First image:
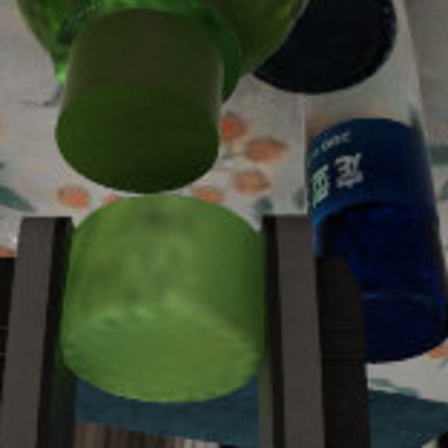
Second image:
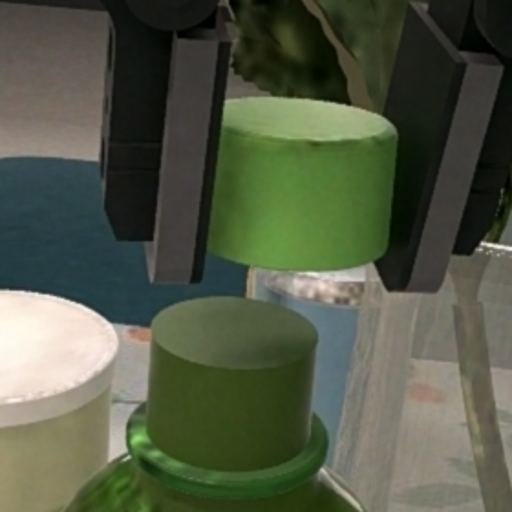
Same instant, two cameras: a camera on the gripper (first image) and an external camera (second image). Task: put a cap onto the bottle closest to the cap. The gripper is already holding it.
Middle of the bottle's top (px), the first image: (137, 142)
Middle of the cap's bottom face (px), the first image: (168, 254)
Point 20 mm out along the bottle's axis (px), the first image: (125, 248)
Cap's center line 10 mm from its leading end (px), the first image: (163, 312)
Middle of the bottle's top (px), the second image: (235, 330)
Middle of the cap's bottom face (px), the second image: (287, 236)
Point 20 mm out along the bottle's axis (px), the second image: (243, 208)
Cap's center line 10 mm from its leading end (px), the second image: (293, 171)
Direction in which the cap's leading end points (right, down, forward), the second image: [-0.07, 0.95, 0.30]
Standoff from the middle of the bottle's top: 17 mm
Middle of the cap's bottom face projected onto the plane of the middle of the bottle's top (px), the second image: (278, 344)
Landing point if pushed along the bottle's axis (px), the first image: (174, 165)
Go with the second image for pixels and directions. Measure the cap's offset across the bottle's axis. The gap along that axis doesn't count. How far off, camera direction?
4 mm too close to the camera.
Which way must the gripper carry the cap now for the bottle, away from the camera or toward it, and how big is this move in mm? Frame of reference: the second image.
Away from the camera, 4 mm.
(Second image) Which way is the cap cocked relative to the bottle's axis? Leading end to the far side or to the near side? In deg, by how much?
1° to the near side
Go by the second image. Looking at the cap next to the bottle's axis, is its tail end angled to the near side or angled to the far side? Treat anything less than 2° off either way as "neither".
neither
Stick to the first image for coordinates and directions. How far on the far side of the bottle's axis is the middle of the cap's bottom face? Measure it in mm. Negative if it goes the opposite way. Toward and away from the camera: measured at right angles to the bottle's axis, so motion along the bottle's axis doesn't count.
5
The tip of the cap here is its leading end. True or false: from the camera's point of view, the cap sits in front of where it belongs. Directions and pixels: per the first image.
False
